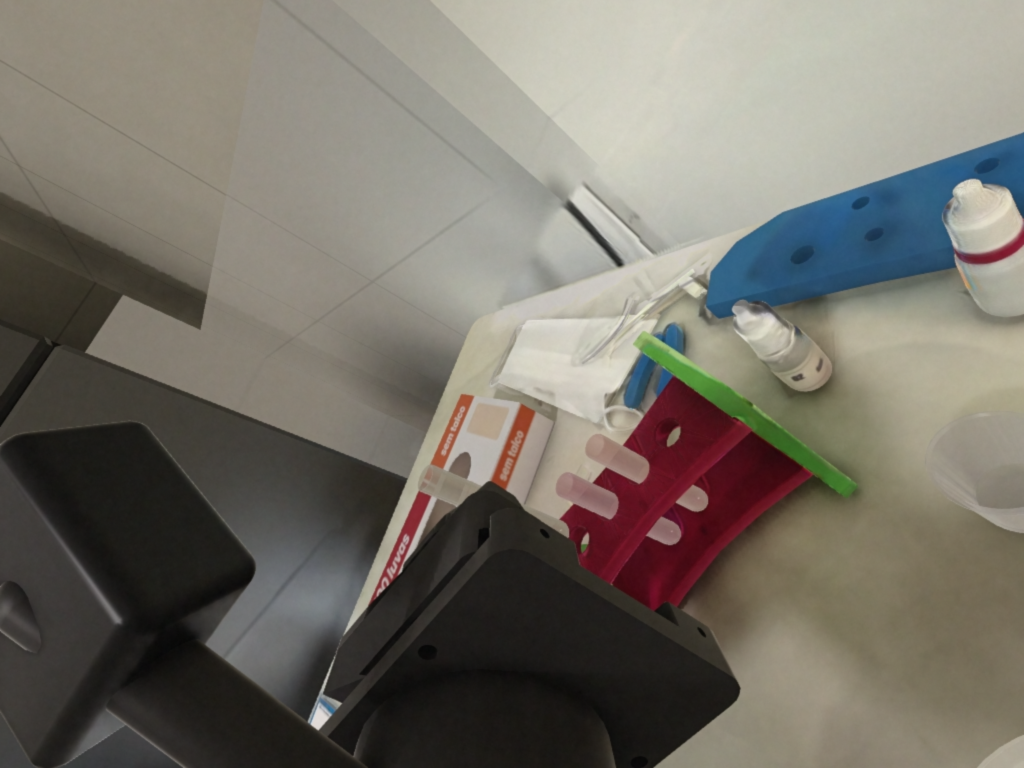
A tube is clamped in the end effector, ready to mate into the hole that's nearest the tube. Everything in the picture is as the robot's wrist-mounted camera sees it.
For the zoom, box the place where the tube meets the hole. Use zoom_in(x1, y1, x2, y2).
zoom_in(520, 490, 620, 590)
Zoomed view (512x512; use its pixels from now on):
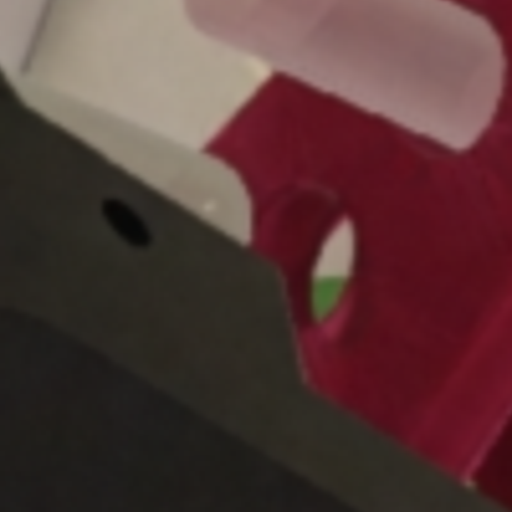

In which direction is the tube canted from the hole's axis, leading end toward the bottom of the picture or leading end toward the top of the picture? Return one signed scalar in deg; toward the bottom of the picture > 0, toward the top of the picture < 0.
0.7

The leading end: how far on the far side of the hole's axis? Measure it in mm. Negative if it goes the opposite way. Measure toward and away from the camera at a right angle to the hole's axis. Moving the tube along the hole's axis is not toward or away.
5.7

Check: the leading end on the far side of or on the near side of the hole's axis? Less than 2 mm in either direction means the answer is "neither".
Far side

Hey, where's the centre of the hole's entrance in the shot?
[293, 256]

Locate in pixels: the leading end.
[232, 234]

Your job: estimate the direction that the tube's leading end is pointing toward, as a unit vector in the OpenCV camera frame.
[0.76, 0.44, 0.48]

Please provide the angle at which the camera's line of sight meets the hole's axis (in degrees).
46.4 degrees

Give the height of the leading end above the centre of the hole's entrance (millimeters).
2.4 mm

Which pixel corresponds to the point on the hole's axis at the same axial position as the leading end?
[274, 248]

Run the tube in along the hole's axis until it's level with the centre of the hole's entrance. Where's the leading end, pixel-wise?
[251, 241]
